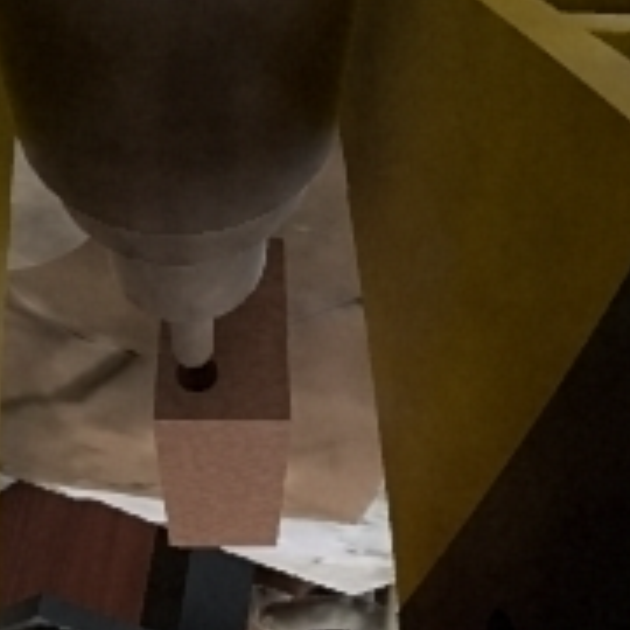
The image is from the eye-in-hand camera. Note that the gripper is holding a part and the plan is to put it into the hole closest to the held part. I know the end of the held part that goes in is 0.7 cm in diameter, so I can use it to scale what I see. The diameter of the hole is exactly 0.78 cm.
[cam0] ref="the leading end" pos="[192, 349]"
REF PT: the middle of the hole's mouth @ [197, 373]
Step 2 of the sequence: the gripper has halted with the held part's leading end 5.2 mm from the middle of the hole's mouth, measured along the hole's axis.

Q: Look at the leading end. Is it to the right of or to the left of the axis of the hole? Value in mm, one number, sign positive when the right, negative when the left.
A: -0.5

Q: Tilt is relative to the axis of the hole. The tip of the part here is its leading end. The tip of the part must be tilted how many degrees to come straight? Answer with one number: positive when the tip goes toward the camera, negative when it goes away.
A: +11°

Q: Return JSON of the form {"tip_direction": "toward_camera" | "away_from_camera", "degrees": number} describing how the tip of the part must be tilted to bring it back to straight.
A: {"tip_direction": "toward_camera", "degrees": 11}

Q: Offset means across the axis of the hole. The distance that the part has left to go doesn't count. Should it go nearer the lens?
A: Yes

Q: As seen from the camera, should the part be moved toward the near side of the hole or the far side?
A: near

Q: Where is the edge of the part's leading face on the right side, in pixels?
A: [213, 347]

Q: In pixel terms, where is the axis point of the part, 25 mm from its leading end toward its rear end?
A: [188, 279]

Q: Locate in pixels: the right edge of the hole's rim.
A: [219, 372]

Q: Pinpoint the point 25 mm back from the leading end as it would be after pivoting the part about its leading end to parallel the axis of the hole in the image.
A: [187, 251]

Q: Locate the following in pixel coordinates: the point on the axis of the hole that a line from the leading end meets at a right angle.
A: [196, 356]

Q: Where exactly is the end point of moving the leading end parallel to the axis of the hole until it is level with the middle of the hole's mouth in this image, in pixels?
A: [193, 366]
